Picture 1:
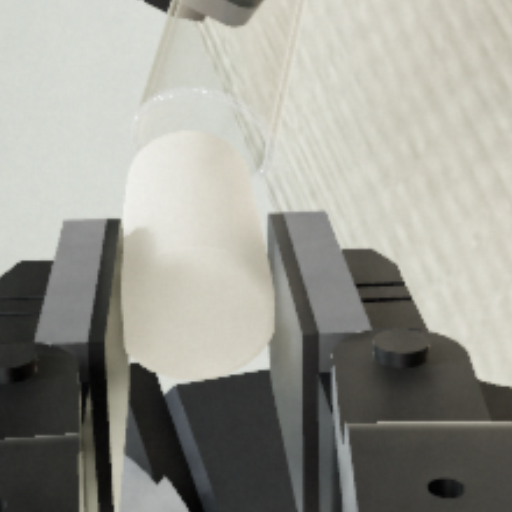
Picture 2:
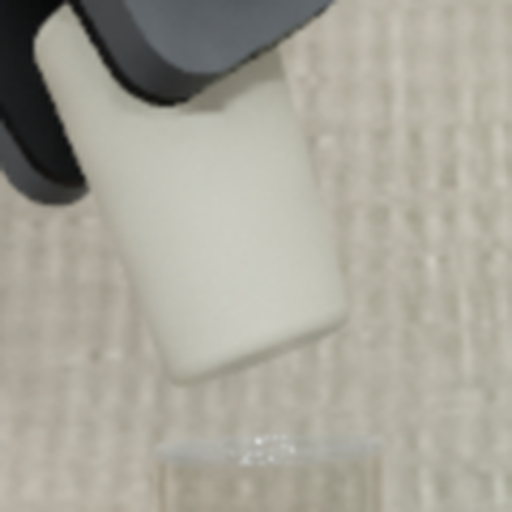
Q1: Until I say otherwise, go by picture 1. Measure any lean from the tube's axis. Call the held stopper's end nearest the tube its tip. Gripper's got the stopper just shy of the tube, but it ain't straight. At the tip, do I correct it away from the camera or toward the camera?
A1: Toward
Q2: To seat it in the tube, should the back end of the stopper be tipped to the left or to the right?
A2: left
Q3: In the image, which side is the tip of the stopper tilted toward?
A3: Left
